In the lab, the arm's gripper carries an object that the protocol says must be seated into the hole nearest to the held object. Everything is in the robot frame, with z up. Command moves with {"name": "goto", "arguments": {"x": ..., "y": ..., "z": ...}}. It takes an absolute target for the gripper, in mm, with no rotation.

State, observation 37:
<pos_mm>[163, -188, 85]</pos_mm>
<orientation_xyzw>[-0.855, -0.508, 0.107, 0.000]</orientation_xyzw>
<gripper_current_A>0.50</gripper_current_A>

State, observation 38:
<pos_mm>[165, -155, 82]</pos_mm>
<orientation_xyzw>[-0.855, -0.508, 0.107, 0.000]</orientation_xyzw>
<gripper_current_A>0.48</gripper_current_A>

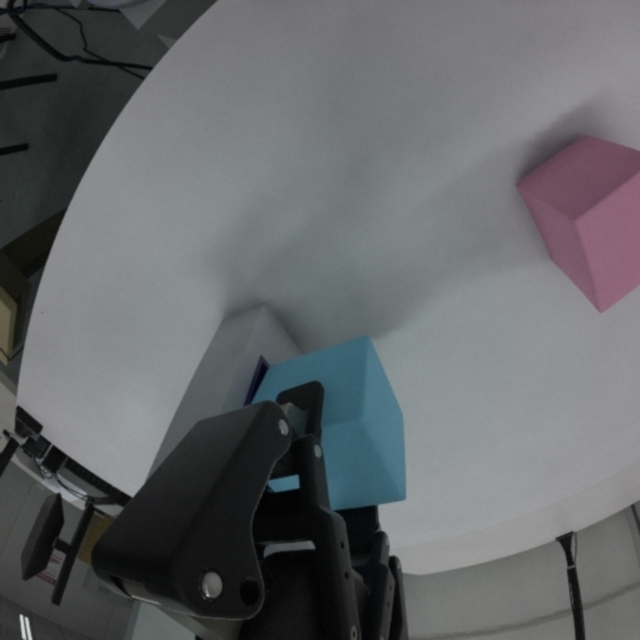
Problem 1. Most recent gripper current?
0.48 A

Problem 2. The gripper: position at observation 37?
[163, -188, 85]
